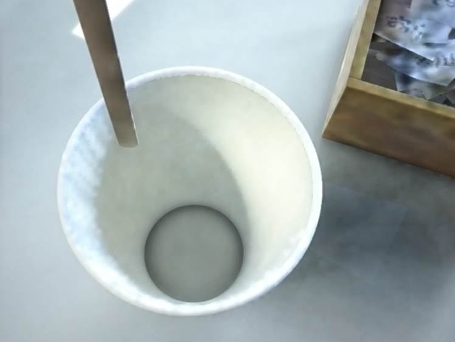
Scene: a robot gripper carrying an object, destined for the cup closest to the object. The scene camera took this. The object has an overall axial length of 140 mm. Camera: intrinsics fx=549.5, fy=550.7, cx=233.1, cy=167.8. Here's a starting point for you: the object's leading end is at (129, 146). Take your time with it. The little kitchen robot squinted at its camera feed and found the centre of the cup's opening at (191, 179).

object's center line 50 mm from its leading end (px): (106, 60)
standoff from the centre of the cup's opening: 6.1 mm
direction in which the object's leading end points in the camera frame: [-0.07, 0.37, 0.93]
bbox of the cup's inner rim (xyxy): [64, 71, 313, 306]
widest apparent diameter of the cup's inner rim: 250 px
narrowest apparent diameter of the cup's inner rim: 234 px
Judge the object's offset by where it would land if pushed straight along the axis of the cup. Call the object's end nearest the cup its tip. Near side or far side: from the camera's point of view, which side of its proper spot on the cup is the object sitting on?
Far side
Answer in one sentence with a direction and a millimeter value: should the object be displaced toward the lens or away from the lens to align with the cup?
It should be displaced 12.5 mm toward the lens.
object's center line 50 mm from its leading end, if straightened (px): (104, 61)
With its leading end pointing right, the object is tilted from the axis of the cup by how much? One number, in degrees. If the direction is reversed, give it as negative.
-0.4
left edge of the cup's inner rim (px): (64, 201)
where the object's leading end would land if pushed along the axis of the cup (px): (131, 153)
